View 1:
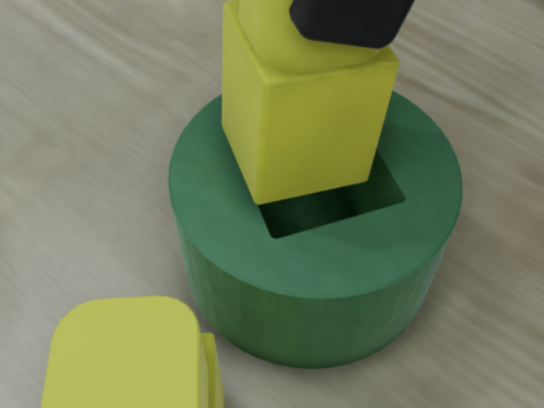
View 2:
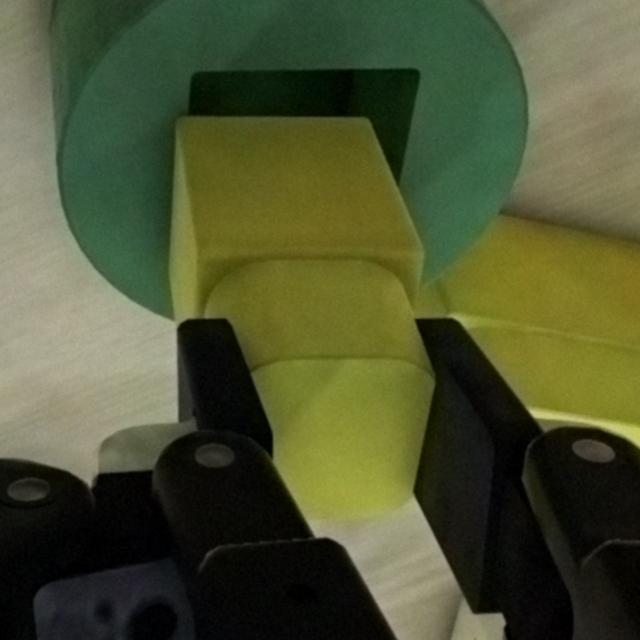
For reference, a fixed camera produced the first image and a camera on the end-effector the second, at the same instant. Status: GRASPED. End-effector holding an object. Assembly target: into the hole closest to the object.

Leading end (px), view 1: (292, 151)
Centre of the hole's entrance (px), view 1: (314, 167)
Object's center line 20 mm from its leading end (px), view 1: (300, 93)
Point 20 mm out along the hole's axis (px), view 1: (319, 113)
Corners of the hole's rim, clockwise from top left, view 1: (229, 135), (350, 105), (407, 201), (272, 240)
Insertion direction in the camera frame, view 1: [0.00, 0.60, 0.80]
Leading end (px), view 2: (266, 198)
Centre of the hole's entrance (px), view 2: (294, 165)
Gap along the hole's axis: 3 mm
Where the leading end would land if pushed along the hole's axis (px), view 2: (263, 188)
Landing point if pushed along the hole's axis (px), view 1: (292, 158)

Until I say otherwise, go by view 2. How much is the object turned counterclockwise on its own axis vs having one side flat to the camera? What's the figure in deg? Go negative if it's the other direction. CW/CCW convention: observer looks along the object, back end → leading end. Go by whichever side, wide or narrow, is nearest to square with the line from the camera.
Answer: -17

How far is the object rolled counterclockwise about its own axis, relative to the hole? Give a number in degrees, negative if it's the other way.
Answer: 0

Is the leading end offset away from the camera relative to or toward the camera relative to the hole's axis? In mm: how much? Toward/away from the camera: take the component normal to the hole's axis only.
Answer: Away, 3 mm

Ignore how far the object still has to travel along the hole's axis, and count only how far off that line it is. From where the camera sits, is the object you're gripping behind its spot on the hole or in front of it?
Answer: Behind

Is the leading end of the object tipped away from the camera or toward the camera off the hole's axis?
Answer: Away

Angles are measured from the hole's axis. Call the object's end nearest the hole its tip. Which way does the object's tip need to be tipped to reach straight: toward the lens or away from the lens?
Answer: Toward the lens, by 5°.

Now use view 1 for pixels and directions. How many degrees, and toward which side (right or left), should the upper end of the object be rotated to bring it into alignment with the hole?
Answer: 4° to the left

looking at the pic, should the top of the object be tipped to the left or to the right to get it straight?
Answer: left
